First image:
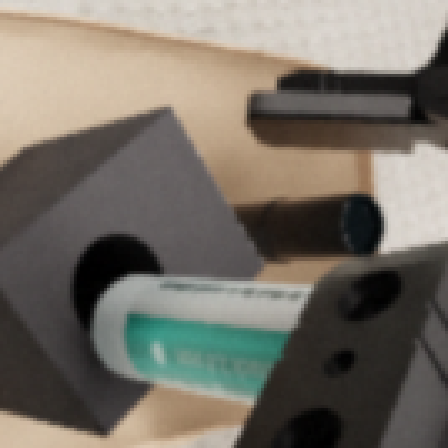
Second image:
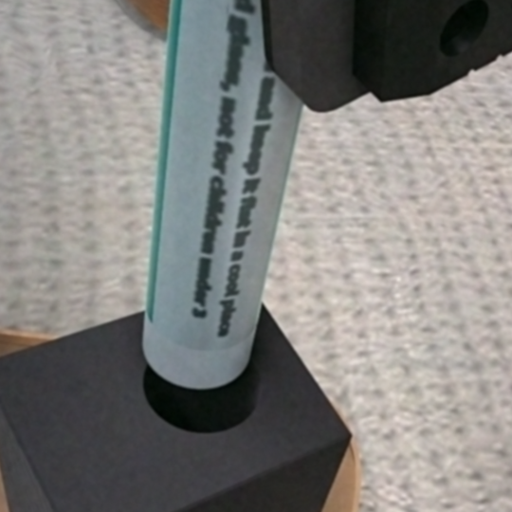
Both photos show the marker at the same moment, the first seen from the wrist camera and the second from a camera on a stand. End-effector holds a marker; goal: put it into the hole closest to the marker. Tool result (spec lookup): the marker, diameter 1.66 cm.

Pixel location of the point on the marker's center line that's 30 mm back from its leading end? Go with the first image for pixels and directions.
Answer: x=257, y=343
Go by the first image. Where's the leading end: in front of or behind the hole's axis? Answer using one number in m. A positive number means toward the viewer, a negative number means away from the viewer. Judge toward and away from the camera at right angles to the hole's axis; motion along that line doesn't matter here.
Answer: -0.002
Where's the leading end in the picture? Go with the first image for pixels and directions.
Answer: x=134, y=326
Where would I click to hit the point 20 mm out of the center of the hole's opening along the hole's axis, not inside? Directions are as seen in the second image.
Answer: x=214, y=304
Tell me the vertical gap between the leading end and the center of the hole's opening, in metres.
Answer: 0.001 m
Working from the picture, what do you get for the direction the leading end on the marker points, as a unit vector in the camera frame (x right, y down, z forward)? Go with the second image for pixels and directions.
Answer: [-0.28, 0.59, 0.76]
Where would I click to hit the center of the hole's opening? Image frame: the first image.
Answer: x=120, y=290
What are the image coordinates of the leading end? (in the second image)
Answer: x=196, y=348
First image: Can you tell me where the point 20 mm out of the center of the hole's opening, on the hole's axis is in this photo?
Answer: x=196, y=289
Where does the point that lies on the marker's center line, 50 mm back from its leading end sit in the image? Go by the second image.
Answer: x=236, y=83
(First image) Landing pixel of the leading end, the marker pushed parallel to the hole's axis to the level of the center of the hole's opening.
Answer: x=132, y=326
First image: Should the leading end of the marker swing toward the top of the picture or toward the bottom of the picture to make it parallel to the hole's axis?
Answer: down
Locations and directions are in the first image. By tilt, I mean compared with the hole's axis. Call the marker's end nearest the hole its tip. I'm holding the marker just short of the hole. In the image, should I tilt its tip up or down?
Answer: Down
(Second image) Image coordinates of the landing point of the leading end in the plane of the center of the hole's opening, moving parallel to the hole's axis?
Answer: x=196, y=351
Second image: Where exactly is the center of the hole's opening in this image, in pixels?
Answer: x=203, y=383
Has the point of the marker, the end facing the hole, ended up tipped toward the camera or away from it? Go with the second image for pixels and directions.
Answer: Toward the camera
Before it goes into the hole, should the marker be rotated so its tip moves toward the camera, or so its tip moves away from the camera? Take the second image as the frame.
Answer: It should be rotated so its tip moves away from the camera.
